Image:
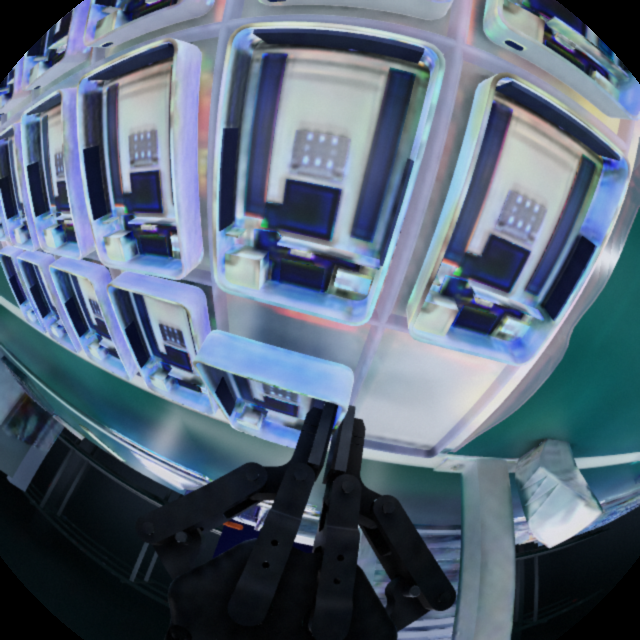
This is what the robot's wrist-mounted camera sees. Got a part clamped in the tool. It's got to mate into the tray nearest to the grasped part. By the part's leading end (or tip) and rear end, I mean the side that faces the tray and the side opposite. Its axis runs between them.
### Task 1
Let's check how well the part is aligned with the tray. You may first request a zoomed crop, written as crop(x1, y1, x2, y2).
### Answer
crop(140, 160, 490, 510)
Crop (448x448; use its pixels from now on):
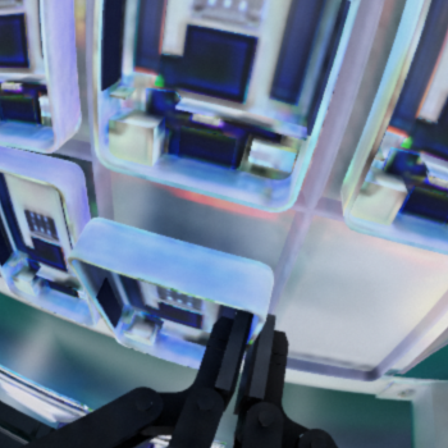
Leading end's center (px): (181, 299)
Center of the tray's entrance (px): (186, 285)
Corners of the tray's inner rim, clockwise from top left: (97, 163), (304, 212), (246, 358), (120, 323)
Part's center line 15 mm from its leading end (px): (171, 329)
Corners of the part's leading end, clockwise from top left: (89, 210), (277, 262), (238, 348), (131, 317)
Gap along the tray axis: 11 mm
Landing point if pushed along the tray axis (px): (188, 280)
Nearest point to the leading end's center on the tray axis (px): (179, 303)
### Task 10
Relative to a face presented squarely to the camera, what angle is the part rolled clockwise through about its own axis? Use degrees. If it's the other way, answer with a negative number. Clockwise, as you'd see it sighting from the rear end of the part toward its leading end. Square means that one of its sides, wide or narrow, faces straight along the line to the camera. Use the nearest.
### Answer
-8
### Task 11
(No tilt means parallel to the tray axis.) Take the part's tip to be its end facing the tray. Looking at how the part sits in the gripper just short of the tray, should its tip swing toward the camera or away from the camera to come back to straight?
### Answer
Its tip should swing 12° away from the camera.
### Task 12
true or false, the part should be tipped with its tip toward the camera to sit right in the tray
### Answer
false
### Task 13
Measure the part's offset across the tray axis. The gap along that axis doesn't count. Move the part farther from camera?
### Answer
Yes
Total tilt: 13°
